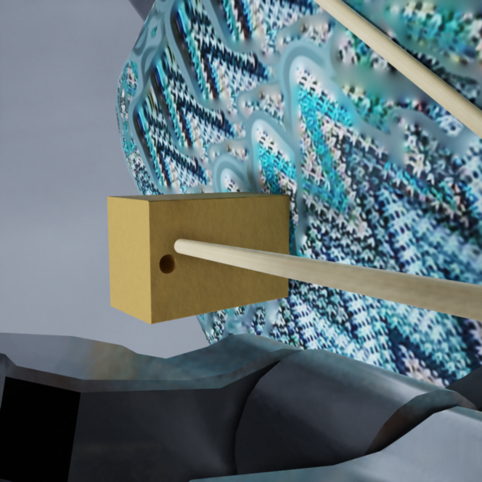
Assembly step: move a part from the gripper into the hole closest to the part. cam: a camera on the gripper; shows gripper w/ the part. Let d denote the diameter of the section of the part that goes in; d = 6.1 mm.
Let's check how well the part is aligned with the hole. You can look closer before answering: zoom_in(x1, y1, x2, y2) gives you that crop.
zoom_in(140, 190, 240, 290)
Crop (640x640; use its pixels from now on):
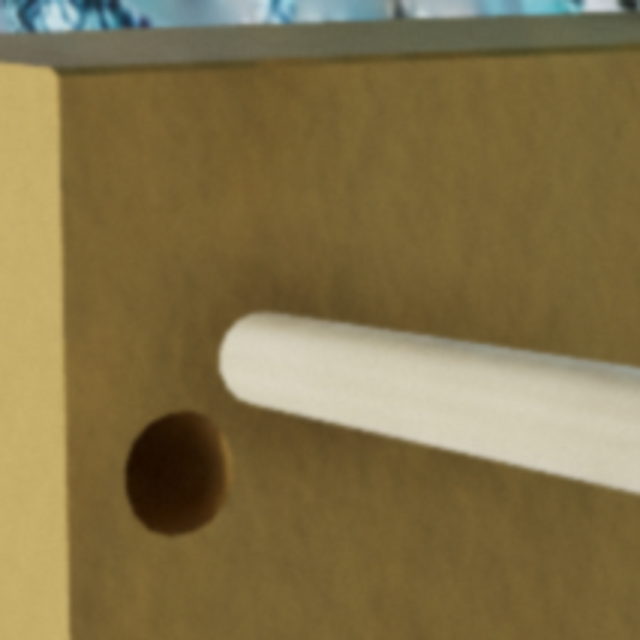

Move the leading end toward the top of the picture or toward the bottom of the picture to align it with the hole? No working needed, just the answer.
down

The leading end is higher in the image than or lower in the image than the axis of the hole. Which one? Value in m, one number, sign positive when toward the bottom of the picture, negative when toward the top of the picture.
-0.0086

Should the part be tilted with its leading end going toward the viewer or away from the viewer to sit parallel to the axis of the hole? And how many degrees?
toward, 9°

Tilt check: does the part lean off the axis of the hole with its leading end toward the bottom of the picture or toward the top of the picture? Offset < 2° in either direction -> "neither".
neither

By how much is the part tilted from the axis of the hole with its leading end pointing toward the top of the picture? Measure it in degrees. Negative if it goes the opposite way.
0

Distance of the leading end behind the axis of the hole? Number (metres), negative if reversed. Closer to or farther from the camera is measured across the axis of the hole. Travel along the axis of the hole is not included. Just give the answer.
-0.0026
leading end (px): [256, 357]
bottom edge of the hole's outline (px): [163, 535]
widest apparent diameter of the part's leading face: 93 px
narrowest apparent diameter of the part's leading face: 83 px
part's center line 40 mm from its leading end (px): [549, 413]
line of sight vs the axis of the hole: 32°
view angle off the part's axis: 24°
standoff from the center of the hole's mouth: 0.0097 m
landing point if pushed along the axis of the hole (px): [178, 340]
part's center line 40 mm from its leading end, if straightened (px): [638, 440]
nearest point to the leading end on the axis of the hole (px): [256, 494]
